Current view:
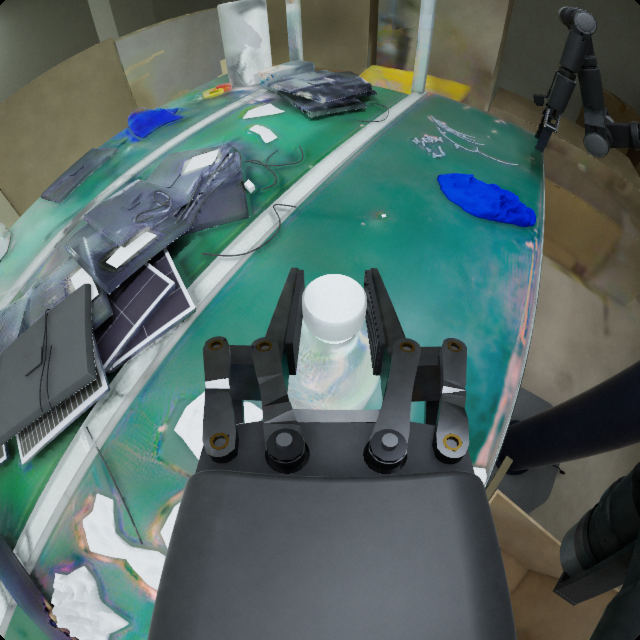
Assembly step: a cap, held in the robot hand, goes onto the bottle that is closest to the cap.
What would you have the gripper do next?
Swing the cap's top 3° closer to the camera, pivoting on its leading end. Move the cap 2.1 mm farther from the camera. Then slide it straight on.

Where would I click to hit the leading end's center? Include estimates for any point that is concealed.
(334, 314)

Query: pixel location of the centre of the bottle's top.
(333, 321)

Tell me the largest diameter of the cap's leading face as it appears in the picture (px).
62 px

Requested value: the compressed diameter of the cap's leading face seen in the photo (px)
52 px

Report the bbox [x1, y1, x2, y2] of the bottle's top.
[309, 301, 358, 343]

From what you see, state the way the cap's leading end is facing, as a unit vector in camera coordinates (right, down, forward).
[0.02, 0.53, 0.85]

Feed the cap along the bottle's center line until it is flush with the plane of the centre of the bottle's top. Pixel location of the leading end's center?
(333, 324)
